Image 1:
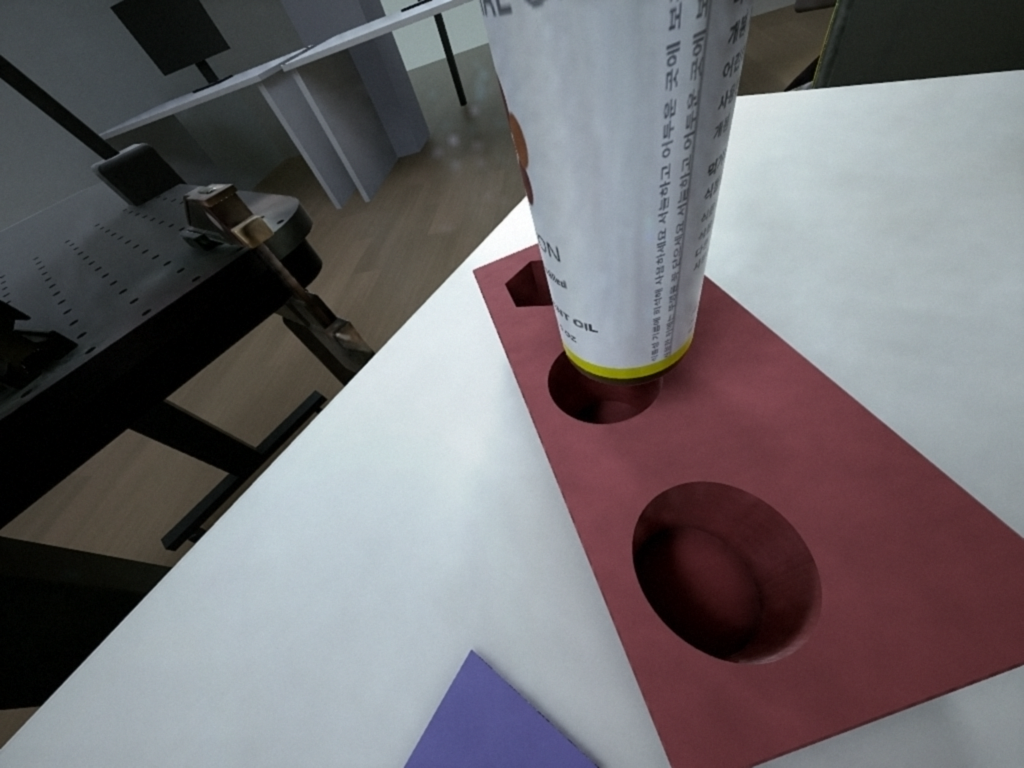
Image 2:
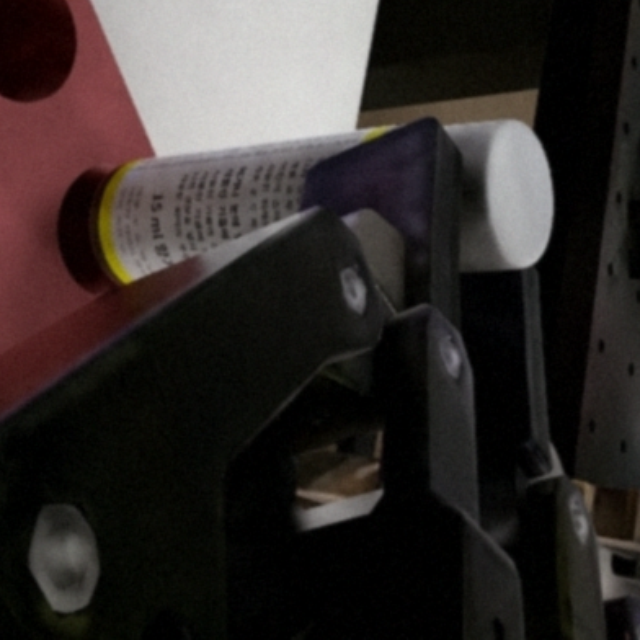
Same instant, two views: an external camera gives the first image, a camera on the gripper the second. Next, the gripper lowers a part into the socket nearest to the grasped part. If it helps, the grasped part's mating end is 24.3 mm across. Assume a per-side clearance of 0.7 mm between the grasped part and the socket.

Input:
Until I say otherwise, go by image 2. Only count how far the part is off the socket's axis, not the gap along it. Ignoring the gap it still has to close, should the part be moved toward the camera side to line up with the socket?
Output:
No
